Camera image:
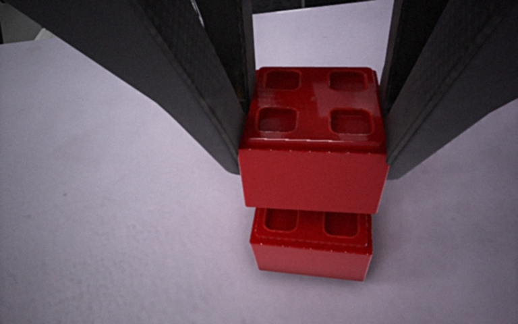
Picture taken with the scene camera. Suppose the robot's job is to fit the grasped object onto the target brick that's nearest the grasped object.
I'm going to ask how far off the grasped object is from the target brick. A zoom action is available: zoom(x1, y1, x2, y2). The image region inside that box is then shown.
zoom(170, 40, 430, 300)
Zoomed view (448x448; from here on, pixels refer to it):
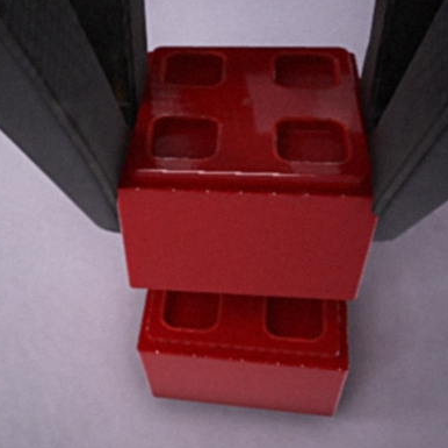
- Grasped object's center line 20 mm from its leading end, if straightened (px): (240, 121)
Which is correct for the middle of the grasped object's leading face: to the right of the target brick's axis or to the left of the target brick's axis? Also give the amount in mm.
Left, 0.5 mm
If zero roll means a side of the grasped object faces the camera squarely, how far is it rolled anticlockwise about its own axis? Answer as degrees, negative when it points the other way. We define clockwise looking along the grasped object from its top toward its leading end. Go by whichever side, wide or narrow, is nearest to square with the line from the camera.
1
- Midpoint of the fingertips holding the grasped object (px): (243, 205)
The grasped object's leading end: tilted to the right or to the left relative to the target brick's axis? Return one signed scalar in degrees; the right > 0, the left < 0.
-3
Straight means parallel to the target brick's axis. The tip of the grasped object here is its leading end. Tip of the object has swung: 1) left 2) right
1
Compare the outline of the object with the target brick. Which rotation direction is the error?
Counterclockwise
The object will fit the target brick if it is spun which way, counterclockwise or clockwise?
clockwise
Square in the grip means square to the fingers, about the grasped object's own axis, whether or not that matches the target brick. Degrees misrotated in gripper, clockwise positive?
-2°
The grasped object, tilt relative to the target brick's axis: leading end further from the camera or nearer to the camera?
Nearer
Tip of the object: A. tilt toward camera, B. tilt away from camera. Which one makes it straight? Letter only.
B
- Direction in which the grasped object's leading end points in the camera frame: [0.06, 0.71, 0.70]
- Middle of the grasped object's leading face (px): (241, 214)
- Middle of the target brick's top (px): (246, 264)
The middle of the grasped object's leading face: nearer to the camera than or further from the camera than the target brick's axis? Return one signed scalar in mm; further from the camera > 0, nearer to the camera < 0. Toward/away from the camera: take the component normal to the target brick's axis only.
4.7
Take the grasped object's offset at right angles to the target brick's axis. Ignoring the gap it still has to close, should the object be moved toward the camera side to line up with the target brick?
Yes
